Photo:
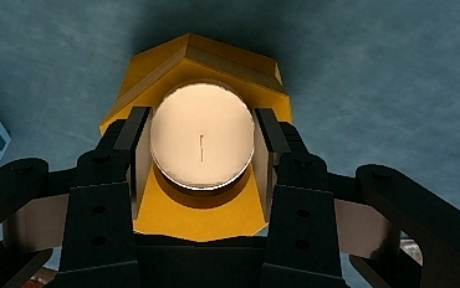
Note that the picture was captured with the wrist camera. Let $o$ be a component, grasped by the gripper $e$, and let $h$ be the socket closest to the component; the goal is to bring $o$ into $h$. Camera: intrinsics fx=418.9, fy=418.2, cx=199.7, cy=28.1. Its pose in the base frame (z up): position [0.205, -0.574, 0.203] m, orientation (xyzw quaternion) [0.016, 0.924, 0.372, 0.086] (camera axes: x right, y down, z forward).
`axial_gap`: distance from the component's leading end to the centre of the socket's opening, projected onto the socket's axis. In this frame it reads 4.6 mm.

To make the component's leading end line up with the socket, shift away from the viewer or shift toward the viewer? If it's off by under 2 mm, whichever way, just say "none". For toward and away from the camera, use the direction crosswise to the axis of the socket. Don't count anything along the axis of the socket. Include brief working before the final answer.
Leading end at (202, 126), socket at (202, 162)
Gap along the axis ≈ 4.6 mm
Pushed straight in, it lands at (202, 122)
Its miss has a component of 40.8 px toward the viewer
Scale that way ≈ 2.36 px/mm
Offset = 40.8 / 2.36 = 17.3 mm
Final answer: away
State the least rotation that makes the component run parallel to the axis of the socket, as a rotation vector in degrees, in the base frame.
[-7, 1, -1]
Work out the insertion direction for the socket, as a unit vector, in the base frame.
[0.17, 0.58, -0.80]
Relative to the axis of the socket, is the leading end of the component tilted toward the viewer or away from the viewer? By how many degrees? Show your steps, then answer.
Leading end at (202, 126)
10 mm back along its center line: (202, 133)
If it were straight, that would be at (202, 136)
The difference has a component of 3.2 px toward the viewer
At about 2.6 px/mm, that's 3.2 / 2.6 = 1.2 mm
Its rear end leans asin(1.2 / 10) = 7° that way, so its leading end points away from the viewer
Final answer: away, 7 degrees
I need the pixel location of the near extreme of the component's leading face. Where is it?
(202, 77)
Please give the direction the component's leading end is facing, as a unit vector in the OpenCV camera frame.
[0.01, -0.02, 1.00]
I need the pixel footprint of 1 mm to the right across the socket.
2.5
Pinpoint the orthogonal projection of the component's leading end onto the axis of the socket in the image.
(202, 168)
